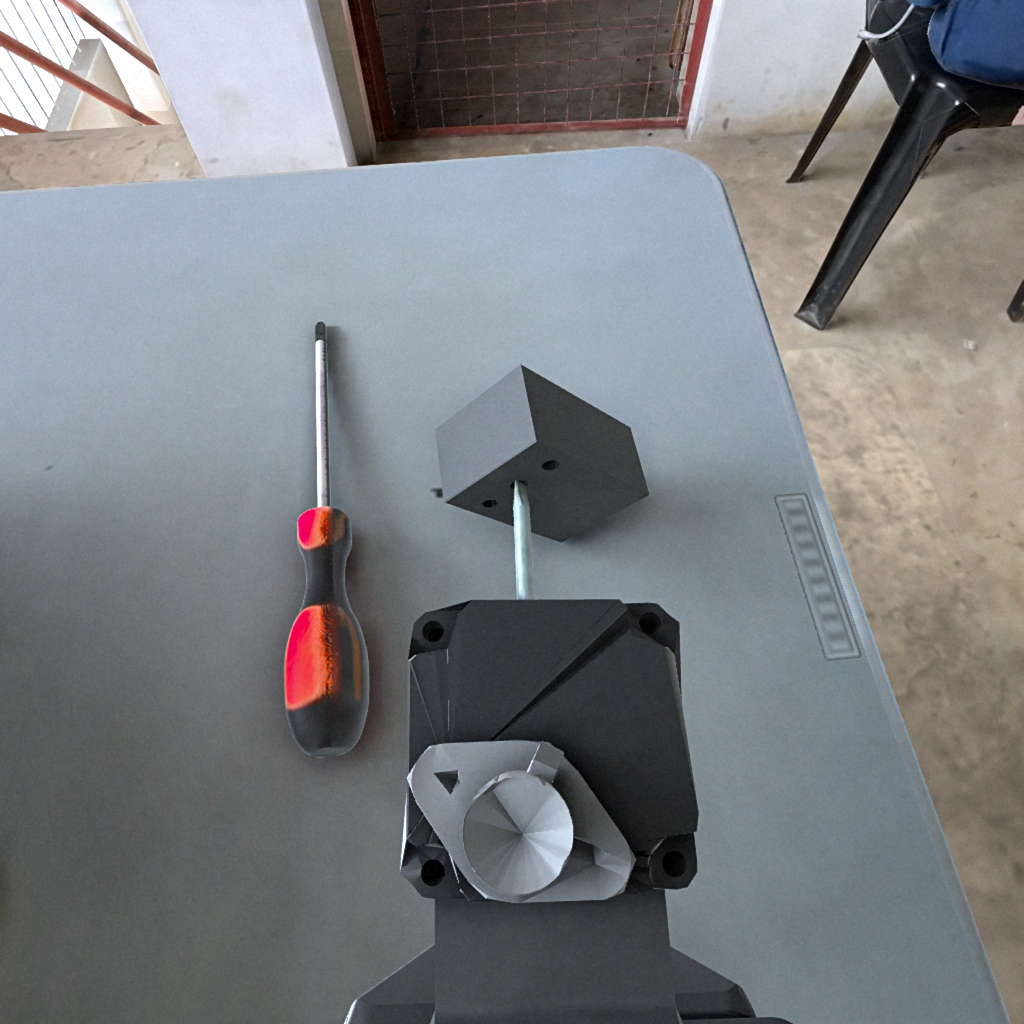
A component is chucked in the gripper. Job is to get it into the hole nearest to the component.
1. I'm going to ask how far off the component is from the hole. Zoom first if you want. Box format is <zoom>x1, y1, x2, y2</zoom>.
<zoom>470, 440, 580, 550</zoom>
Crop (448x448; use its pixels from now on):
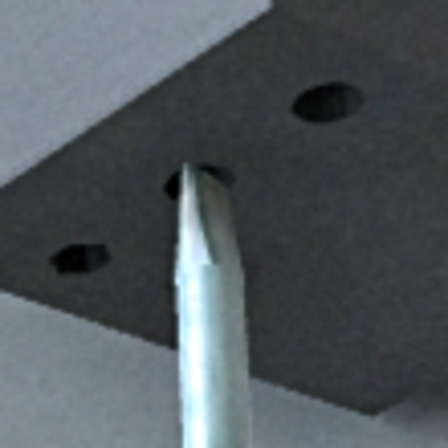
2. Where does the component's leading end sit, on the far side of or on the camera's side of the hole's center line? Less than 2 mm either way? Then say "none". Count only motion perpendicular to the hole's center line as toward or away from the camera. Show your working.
Leading end at (205, 177), hole at (199, 184)
Gap along the axis ≈ 2.2 mm
Pushed straight in, it lands at (201, 156)
Its miss has a component of 26.5 px towards the camera
Scale that way ≈ 5.51 px/mm
Offset = 26.5 / 5.51 = 4.8 mm
Answer: camera's side
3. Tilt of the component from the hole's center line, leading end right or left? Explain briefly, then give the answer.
Leading end at (205, 177)
20 mm back along its center line: (213, 352)
If it were straight, that would be at (240, 370)
The difference has a component of 24.0 px left
At about 11.46 px/mm, that's 24.0 / 11.46 = 2.1 mm
Its rear end leans asin(2.1 / 20) = 6° that way, so its leading end points right
Answer: right
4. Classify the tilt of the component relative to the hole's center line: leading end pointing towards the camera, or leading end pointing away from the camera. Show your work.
Leading end at (205, 177)
20 mm back along its center line: (213, 352)
If it were straight, that would be at (240, 370)
The difference has a component of 18.7 px towards the camera
At about 5.14 px/mm, that's 18.7 / 5.14 = 3.6 mm
Its rear end leans asin(3.6 / 20) = 10° that way, so its leading end points away from the camera
Answer: away
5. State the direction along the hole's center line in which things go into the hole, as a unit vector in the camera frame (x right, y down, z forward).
[-0.15, -0.87, 0.47]
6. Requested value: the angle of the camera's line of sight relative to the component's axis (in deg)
49 degrees
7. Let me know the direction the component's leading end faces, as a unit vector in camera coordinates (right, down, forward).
[-0.03, -0.78, 0.62]
